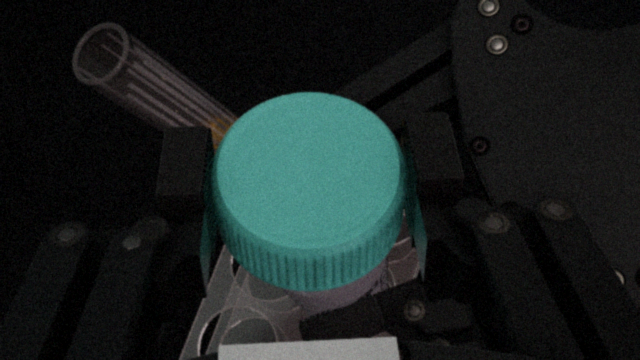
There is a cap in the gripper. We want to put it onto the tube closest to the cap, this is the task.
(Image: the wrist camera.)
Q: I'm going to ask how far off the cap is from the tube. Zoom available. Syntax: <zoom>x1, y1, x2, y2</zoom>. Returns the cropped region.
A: <zoom>130, 30, 460, 360</zoom>
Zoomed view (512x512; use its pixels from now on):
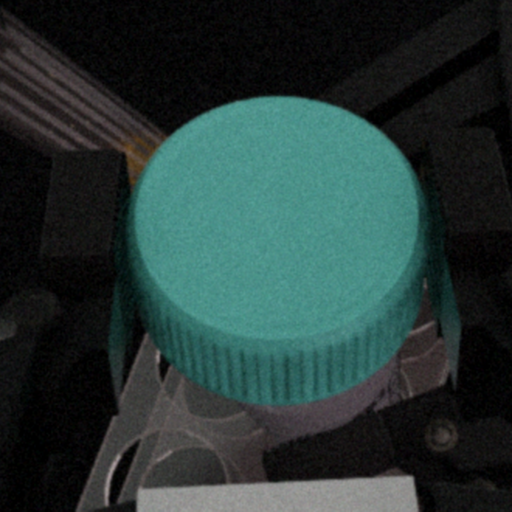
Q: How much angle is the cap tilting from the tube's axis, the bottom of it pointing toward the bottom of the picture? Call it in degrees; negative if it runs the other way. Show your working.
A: Bottom at [279, 271]
10 mm back along its center line: [277, 228]
If it were straight, that would be at [269, 247]
The difference has a component of 19.7 px toward the top of the picture
At about 8.65 px/mm, that's 19.7 / 8.65 = 2.3 mm
Its back end leans asin(2.3 / 10) = 13° that way, so its bottom points toward the bottom of the picture
=> 13
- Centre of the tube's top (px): [291, 309]
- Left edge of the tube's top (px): [187, 311]
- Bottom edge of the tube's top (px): [291, 415]
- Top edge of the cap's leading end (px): [280, 152]
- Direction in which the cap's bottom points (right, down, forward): [0.01, 0.51, 0.86]
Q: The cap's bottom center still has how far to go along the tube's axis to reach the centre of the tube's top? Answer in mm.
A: Hard to tell when looking along the axis: roughly 10 to 27 mm. A look from the side would settle it.
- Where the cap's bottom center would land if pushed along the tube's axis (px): [293, 308]
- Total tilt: 14°
